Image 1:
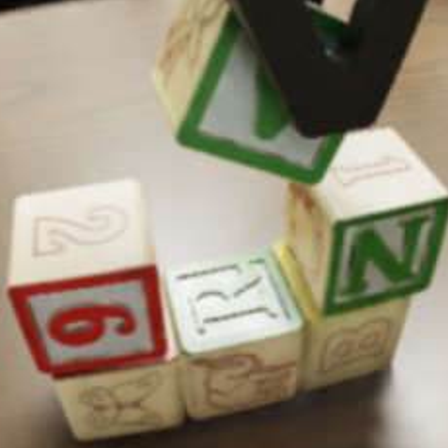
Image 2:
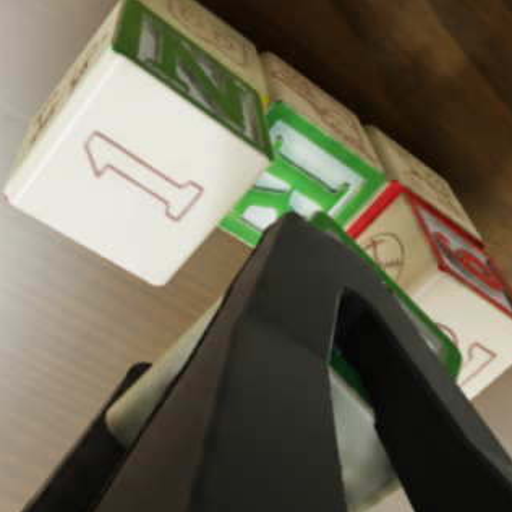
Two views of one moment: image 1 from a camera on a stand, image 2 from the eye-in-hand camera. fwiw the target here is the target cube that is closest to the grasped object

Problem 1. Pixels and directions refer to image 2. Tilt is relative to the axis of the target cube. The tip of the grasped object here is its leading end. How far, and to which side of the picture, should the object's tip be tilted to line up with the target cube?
22° to the left
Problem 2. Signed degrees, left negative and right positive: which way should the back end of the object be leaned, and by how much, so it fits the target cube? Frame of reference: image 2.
+22°
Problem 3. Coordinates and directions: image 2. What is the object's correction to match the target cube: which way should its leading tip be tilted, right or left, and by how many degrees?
Left, 22 degrees
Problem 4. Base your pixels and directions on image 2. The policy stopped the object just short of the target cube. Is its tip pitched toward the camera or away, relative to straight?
Its tip is pitched away from the camera.
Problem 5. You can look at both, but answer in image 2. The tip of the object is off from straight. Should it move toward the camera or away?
toward
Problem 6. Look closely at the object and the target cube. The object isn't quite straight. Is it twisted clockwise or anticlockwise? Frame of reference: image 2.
clockwise
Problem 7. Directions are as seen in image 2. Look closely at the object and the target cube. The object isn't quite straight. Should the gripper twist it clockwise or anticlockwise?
anticlockwise
